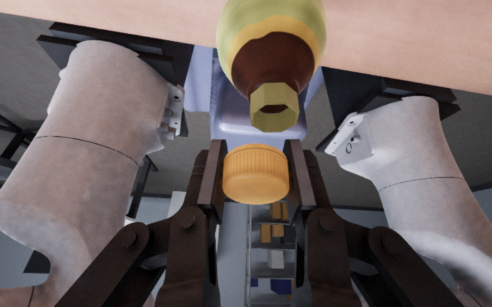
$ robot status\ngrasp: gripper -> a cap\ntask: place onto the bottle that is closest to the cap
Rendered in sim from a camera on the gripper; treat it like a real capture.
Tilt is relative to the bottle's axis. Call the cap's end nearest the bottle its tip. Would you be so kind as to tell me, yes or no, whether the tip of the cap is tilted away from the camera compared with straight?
Yes
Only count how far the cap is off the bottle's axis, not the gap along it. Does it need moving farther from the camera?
No.
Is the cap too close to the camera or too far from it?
Too far
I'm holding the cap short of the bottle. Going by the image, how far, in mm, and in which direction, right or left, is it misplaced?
9.9 mm, left
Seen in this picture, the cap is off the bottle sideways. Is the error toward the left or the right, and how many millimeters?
Toward the left, 9.9 mm
